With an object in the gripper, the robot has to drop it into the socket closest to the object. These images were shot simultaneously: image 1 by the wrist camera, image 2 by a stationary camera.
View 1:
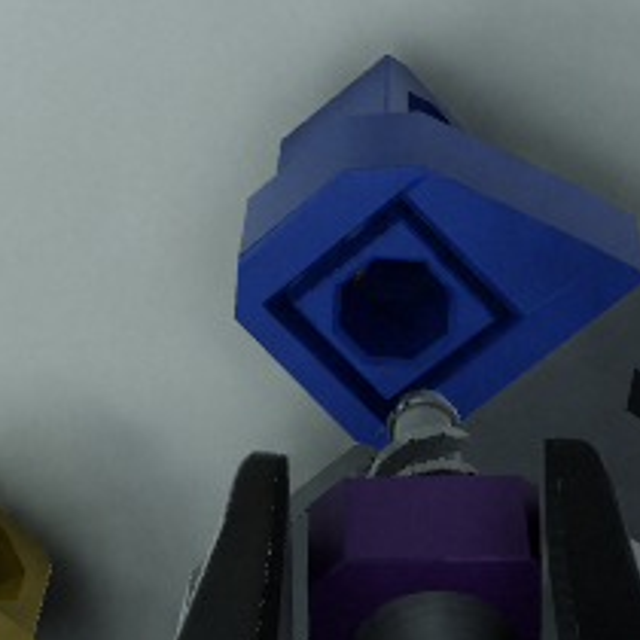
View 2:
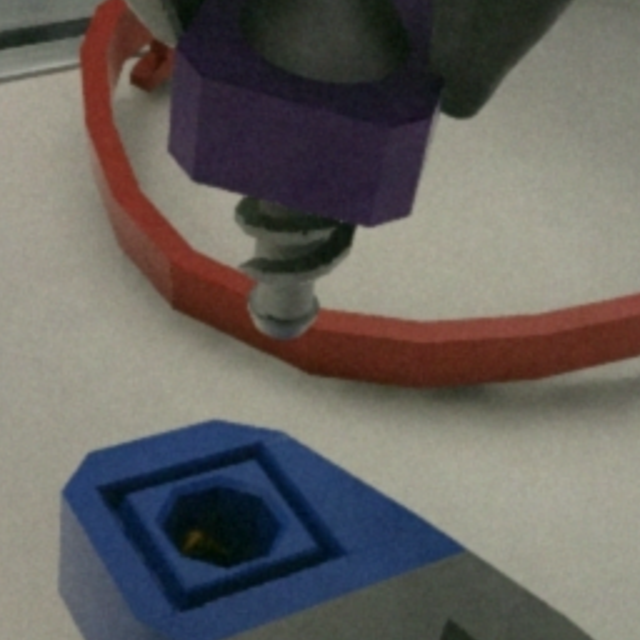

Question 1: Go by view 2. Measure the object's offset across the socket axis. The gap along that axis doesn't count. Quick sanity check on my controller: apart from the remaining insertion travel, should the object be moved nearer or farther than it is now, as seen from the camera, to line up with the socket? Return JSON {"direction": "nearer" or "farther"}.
{"direction": "nearer"}
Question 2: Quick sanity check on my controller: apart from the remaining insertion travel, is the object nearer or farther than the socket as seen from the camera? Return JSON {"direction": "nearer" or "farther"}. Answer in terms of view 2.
{"direction": "farther"}
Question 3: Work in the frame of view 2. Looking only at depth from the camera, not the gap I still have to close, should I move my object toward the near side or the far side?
Toward the near side.
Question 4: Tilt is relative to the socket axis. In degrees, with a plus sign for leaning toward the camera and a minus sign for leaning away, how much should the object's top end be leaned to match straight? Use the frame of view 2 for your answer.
-7°
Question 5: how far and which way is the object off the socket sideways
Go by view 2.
3.1 mm right
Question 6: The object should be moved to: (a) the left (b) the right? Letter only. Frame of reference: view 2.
a
